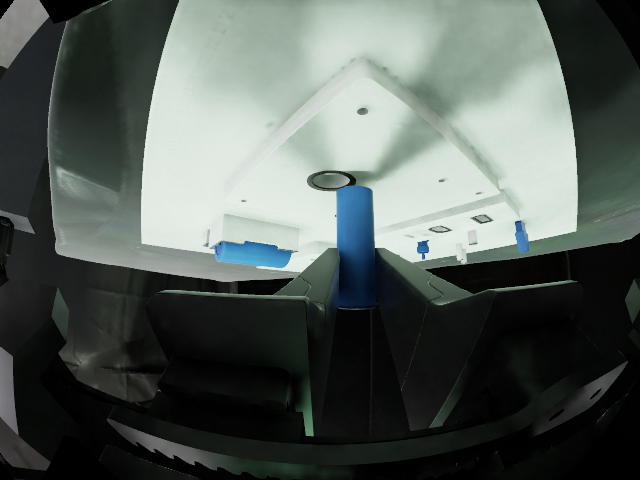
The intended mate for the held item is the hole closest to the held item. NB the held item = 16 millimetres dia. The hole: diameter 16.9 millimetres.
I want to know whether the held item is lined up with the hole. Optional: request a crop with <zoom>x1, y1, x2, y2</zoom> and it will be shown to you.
<zoom>240, 120, 480, 360</zoom>
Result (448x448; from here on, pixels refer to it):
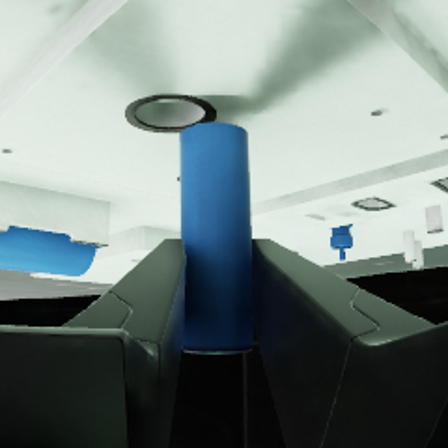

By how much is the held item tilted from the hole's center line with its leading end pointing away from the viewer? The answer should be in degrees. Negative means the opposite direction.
-5

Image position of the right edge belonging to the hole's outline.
(205, 114)

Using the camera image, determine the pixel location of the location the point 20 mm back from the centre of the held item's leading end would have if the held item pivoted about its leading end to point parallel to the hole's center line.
(216, 216)

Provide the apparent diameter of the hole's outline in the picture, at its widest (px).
71

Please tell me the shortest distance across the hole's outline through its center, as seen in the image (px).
30

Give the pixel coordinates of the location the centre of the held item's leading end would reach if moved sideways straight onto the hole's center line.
(169, 138)

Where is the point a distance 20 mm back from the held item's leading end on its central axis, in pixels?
(215, 218)

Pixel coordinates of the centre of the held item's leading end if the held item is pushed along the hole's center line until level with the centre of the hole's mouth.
(212, 109)

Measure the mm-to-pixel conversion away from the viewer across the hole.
1.8

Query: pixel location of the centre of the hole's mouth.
(169, 115)

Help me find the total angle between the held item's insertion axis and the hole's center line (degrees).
5
